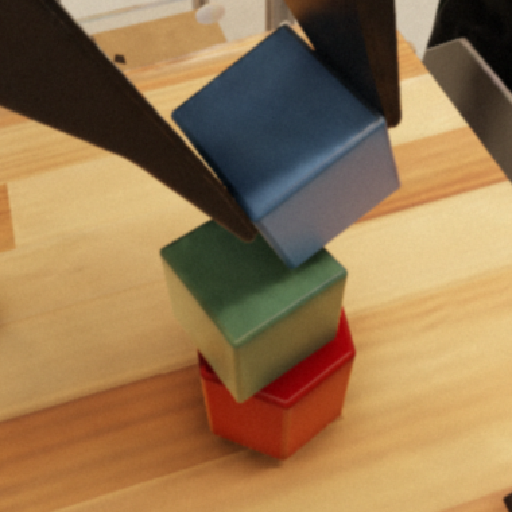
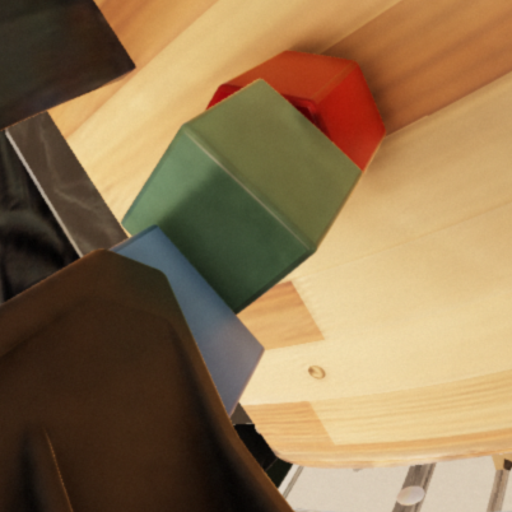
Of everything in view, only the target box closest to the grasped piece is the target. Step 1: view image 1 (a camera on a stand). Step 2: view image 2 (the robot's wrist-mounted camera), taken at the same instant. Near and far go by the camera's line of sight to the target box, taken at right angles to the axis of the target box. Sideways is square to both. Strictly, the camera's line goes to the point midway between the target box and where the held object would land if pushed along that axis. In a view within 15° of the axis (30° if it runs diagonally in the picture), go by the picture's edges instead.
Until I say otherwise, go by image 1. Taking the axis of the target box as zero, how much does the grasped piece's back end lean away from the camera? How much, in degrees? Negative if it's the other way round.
-14
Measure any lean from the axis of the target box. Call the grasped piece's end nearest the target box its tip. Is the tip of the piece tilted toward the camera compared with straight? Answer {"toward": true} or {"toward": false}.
{"toward": false}
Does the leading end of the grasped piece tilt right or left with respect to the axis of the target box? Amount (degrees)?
right, 15°
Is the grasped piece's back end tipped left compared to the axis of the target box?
yes
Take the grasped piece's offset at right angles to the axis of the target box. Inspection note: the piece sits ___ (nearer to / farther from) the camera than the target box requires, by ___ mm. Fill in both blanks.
Farther from, 16.3 mm
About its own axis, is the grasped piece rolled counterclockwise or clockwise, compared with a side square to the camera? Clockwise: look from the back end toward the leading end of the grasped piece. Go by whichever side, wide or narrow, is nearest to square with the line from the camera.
counterclockwise
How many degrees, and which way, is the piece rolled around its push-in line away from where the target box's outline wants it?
4° clockwise.
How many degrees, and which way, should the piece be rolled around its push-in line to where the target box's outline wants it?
4° counterclockwise.
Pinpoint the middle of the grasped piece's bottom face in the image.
x=304, y=180
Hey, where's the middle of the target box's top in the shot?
x=251, y=259
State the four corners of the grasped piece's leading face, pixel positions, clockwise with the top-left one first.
x=214, y=174, x=315, y=95, x=404, y=186, x=291, y=273
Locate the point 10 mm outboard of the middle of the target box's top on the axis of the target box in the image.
x=250, y=231
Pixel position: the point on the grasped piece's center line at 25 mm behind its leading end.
x=273, y=122
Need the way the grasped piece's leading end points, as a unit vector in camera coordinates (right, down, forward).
[0.34, 0.39, 0.85]
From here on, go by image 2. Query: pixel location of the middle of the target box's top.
x=204, y=237
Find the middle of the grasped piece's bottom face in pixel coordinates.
x=161, y=326
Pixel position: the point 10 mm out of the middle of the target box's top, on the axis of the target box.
x=170, y=268
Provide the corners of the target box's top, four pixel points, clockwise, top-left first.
x=180, y=121, x=318, y=252, x=220, y=329, x=116, y=224
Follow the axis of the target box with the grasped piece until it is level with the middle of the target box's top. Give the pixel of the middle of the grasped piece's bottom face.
x=181, y=306
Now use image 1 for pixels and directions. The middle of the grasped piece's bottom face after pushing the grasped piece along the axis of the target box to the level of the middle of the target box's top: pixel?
x=302, y=199
